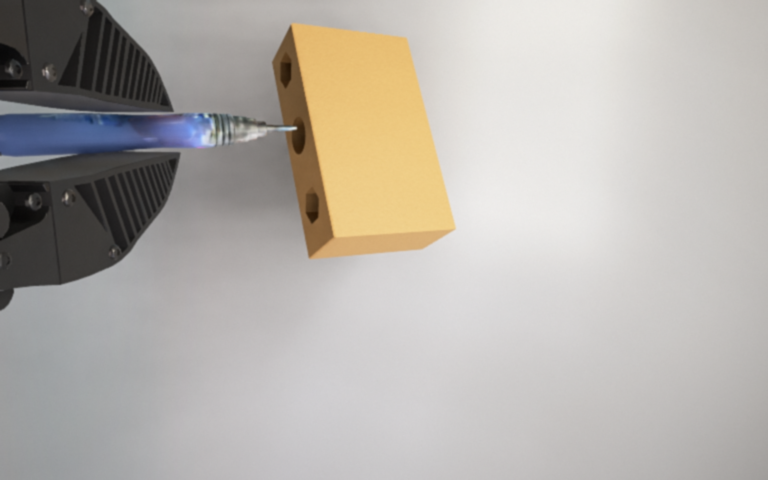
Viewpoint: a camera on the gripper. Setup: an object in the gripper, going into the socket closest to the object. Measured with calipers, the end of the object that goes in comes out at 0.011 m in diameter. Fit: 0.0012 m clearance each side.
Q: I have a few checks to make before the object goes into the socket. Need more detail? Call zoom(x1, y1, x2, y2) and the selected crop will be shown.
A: zoom(130, 0, 330, 200)
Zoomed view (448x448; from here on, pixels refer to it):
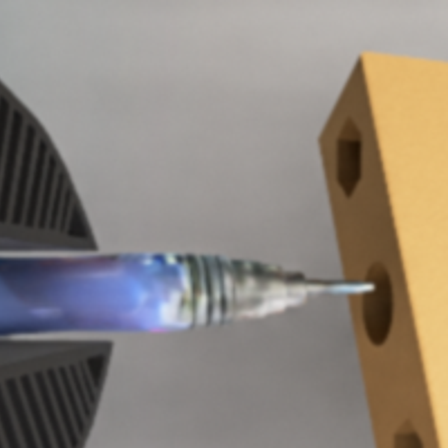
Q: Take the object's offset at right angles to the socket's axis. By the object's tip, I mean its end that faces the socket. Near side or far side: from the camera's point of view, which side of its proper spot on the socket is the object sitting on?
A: Near side
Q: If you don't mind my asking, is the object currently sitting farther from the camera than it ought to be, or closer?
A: closer
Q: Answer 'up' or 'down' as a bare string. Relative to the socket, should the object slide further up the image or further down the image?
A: down
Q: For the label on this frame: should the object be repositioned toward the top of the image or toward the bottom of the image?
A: Bottom
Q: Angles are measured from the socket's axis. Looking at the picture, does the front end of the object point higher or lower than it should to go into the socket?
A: higher
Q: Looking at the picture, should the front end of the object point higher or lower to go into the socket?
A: lower
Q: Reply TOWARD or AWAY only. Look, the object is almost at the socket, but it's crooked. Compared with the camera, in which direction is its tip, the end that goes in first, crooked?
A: TOWARD
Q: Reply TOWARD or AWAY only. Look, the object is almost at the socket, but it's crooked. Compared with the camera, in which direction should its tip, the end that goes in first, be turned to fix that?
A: AWAY
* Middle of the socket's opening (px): [377, 304]
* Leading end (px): [373, 286]
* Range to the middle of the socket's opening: 21.2 cm
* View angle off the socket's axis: 69°
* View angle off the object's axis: 74°
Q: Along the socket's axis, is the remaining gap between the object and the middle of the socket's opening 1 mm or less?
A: No
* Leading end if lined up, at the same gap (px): [357, 303]
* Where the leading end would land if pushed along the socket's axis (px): [394, 287]
